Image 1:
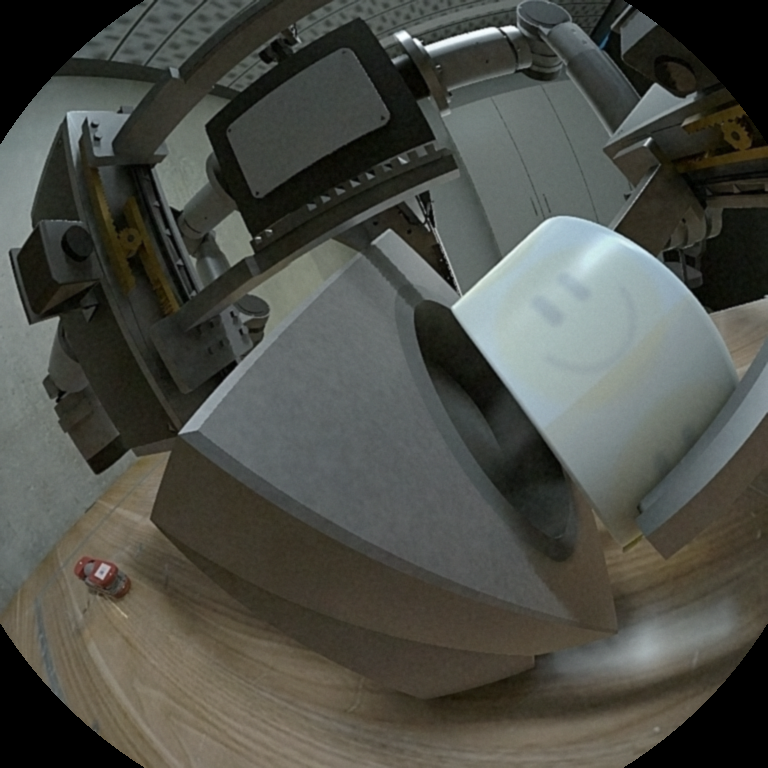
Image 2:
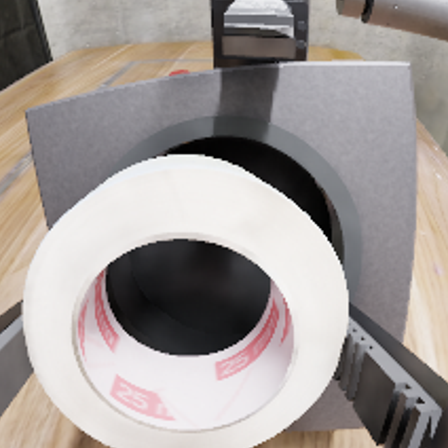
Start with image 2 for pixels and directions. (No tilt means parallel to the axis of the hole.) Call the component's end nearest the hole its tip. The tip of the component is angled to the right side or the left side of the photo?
It is angled to the left side.
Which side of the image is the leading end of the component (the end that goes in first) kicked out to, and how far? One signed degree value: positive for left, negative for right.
9°
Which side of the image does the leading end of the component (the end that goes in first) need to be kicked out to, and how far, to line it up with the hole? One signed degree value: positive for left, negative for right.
-9°
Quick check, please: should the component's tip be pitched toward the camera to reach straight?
Yes
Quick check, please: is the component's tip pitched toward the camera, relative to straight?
No
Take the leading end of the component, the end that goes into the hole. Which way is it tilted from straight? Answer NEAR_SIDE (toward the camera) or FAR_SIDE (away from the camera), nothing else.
FAR_SIDE
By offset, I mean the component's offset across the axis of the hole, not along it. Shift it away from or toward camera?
Toward
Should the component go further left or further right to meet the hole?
right
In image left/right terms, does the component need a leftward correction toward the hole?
No
